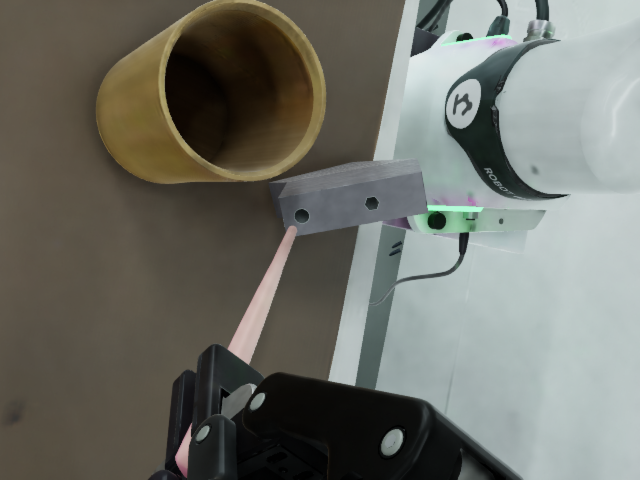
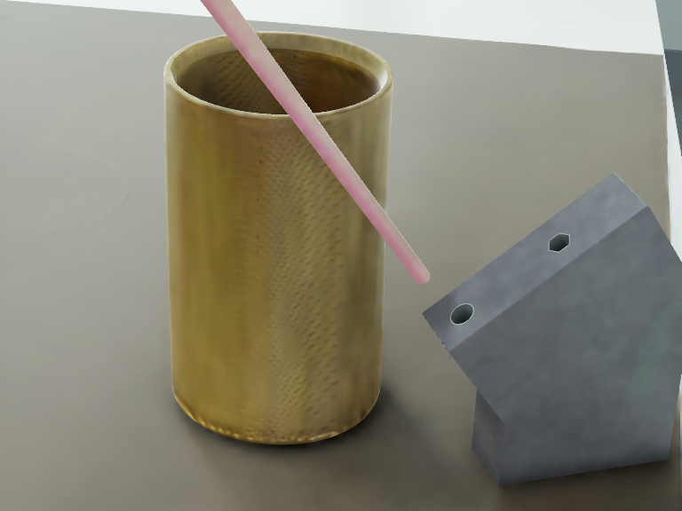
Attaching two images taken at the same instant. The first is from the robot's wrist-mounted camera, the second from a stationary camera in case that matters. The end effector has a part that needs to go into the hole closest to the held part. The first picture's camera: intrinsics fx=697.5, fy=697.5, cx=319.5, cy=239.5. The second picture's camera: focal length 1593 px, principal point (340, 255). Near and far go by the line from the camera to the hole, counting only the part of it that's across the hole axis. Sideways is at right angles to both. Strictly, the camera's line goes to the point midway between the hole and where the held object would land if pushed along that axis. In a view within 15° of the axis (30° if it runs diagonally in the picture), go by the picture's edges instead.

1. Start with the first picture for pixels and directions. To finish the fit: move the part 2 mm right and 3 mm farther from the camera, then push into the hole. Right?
No. That move goes the wrong way. Shift the part 2 mm right and 3 mm closer to the camera. Then guide it straight in.
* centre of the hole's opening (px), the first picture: (301, 216)
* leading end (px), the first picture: (292, 229)
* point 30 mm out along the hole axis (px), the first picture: (296, 230)
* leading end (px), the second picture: (424, 279)
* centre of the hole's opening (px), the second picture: (461, 314)
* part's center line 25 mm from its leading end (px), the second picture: (388, 231)
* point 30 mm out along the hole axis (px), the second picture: (420, 259)
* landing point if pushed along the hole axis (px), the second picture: (456, 321)
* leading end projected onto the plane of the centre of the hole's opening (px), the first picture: (297, 219)
